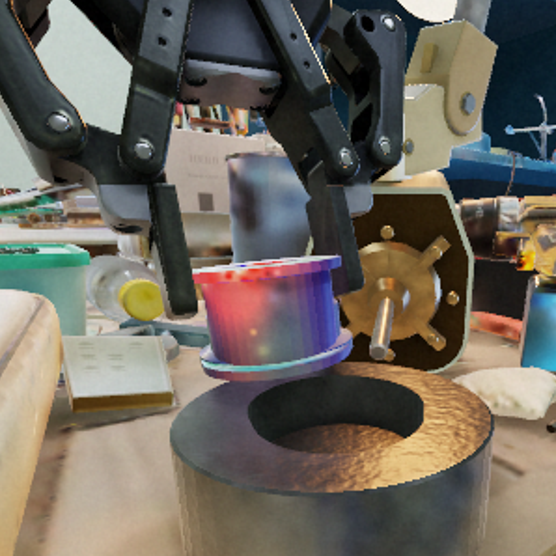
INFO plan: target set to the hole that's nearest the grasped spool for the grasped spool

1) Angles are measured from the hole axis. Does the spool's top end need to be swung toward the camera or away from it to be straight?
The top end needs to be swung toward the camera.
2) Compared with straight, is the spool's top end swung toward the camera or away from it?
The top end is swung away from the camera.
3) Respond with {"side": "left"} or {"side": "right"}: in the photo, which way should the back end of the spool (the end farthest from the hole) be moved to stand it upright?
{"side": "right"}
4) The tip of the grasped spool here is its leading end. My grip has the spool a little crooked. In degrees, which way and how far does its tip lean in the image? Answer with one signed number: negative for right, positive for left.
-6°
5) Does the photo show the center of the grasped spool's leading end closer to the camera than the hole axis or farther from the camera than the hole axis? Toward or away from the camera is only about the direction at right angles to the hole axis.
farther
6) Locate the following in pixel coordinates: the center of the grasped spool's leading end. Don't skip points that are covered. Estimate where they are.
[280, 355]
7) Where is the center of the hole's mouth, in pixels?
[338, 406]
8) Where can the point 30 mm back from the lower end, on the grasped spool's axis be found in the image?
[266, 272]
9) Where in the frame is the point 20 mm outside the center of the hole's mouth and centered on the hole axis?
[338, 345]
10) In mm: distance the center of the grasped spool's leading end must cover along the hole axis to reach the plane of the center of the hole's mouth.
8.4 mm
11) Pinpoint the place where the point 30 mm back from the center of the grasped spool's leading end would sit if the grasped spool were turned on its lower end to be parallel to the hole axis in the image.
[276, 272]
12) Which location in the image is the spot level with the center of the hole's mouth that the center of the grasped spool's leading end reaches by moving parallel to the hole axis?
[281, 377]
